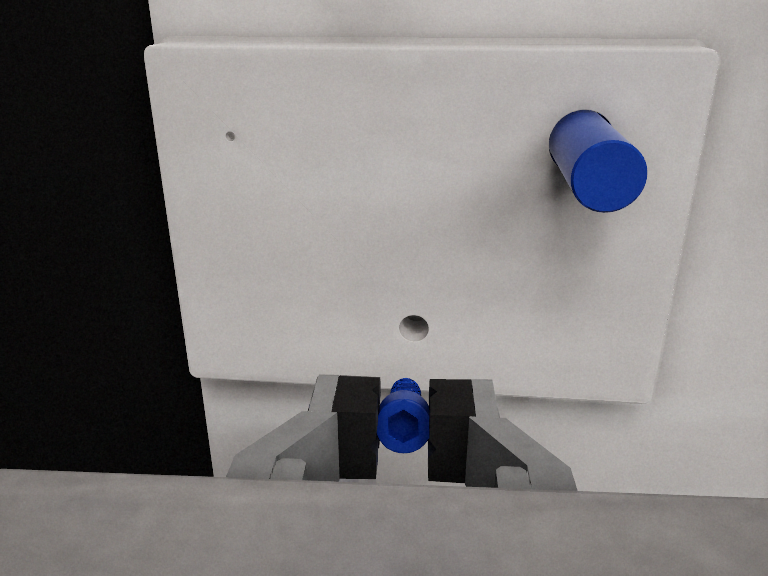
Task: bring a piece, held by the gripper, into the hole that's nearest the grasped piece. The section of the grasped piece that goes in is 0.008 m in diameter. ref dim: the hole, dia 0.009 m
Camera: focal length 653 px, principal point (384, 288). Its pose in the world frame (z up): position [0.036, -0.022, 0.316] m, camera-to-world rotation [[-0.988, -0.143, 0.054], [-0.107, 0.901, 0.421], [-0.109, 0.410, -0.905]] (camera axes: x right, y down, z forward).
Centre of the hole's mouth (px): (413, 328)
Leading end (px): (405, 392)
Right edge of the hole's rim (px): (428, 330)
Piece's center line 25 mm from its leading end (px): (403, 422)
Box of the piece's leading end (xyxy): [390, 377, 421, 407]
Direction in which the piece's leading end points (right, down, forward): [0.05, -0.11, 0.99]
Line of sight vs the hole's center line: 28.1°
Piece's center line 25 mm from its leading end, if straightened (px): (397, 453)
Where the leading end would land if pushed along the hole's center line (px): (414, 333)

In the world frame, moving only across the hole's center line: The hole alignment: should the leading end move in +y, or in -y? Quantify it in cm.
-y, 0.17 cm

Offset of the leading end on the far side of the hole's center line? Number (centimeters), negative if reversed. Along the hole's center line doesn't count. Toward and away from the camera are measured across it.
0.17

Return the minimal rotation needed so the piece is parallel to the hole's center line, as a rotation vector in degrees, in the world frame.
[-18, 1, 0]

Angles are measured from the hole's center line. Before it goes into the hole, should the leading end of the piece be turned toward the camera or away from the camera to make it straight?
toward

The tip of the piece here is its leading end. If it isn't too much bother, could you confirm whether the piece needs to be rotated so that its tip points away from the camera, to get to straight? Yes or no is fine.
No

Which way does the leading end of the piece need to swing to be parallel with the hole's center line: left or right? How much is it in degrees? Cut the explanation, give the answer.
Right, 1.0°

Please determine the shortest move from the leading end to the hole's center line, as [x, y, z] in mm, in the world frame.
[0.3, -1.7, 0.0]
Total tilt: 18.4°
